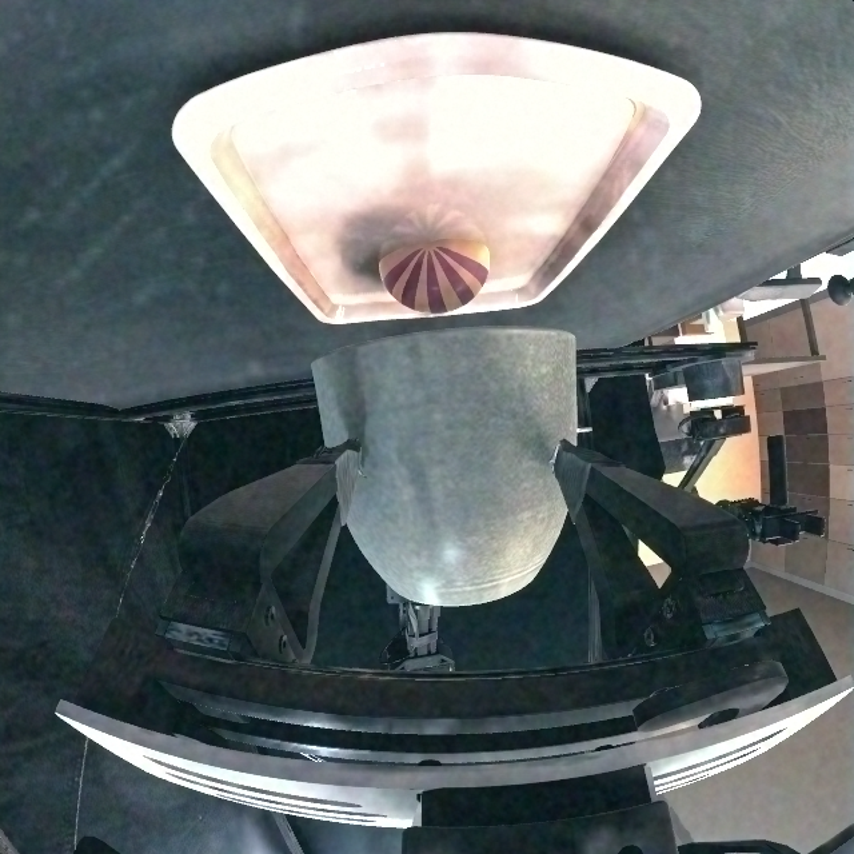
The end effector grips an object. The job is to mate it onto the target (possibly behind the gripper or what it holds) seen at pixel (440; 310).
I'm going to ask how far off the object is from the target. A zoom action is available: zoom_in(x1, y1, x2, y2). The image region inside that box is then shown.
zoom_in(300, 290, 650, 640)
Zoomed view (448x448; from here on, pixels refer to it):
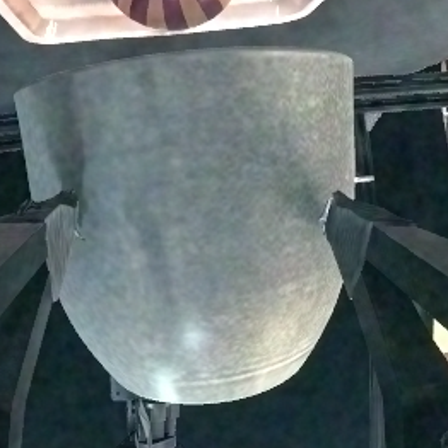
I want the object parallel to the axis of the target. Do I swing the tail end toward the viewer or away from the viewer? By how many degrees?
5 deg toward
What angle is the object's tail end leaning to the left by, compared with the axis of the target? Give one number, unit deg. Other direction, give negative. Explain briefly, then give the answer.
Leading end at (184, 75)
50 mm back along its center line: (197, 209)
If it were straight, that would be at (200, 209)
The difference has a component of 2.9 px to the left
At about 2.71 px/mm, that's 2.9 / 2.71 = 1.1 mm
Its tail end leans asin(1.1 / 50) = 1° that way, so its leading end points to the right
Answer: 1
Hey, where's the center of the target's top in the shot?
(180, 26)
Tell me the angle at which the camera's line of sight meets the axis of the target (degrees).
73
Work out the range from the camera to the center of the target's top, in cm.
21.5 cm
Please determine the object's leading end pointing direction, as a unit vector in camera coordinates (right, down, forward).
[-0.09, -0.99, -0.06]
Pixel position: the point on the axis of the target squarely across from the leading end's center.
(186, 78)
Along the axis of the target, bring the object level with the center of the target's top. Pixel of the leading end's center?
(178, 22)
